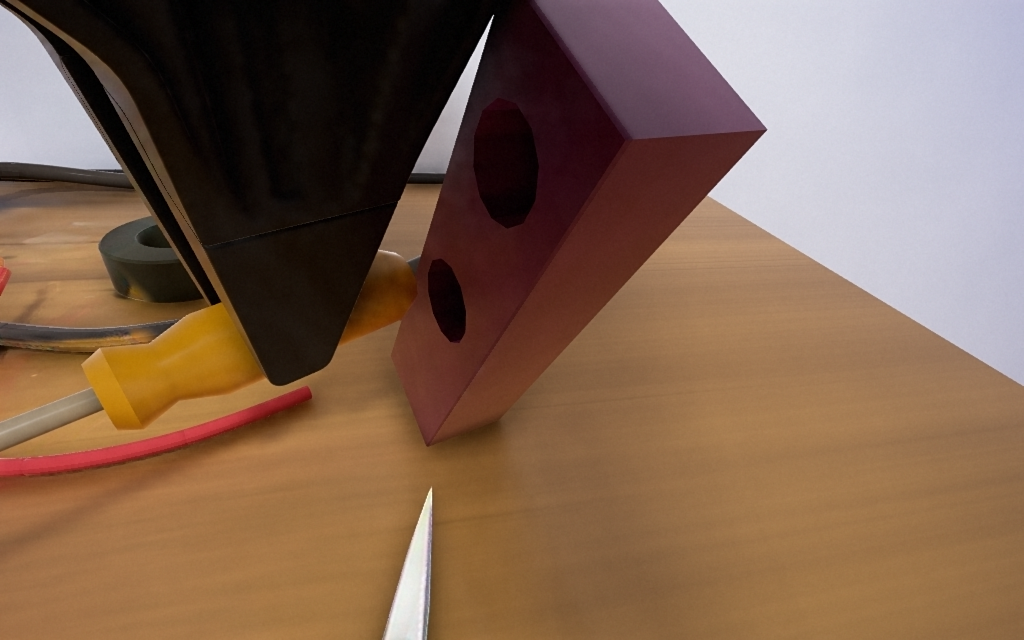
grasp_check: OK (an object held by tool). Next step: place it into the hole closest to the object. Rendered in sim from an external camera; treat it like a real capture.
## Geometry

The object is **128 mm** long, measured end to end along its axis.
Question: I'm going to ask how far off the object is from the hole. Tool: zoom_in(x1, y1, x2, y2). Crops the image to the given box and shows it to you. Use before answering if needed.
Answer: zoom_in(0, 10, 550, 560)
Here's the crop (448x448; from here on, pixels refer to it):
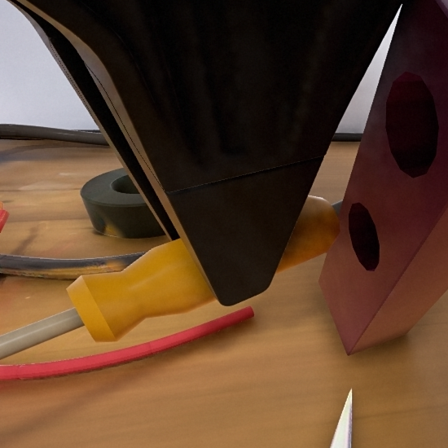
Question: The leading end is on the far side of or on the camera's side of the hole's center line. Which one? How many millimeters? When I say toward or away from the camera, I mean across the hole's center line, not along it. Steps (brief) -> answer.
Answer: Leading end at (330, 217), hole at (363, 237)
Gap along the axis ≈ 4.8 mm
Pushed straight in, it lands at (346, 214)
Its miss has a component of 11.4 px away from the camera
Scale that way ≈ 1.33 px/mm
Offset = 11.4 / 1.33 = 8.6 mm
So: far side, 8.6 mm
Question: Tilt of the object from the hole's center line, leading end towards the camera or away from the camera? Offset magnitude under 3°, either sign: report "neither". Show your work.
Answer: If it were straight, the object would be seen about 72° from end-on
It's seen about 62° from end-on
Its tail end leans 72 - 62 = 10° towards the camera, so its leading end points away from the camera
So: away
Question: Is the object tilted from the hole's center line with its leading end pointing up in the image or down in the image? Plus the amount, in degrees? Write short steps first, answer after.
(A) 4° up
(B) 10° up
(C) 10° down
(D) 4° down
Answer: Leading end at (330, 217)
50 mm back along its center line: (127, 297)
If it were straight, that would be at (114, 259)
The difference has a component of 39.2 px down in the image
At about 4.72 px/mm, that's 39.2 / 4.72 = 8.3 mm
Its tail end leans asin(8.3 / 50) = 10° that way, so its leading end points up in the image
So: B
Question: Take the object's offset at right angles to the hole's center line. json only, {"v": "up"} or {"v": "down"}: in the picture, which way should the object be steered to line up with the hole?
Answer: {"v": "down"}
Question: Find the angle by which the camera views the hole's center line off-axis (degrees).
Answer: 68°
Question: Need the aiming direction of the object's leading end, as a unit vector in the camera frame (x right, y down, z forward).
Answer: [0.71, -0.38, 0.59]
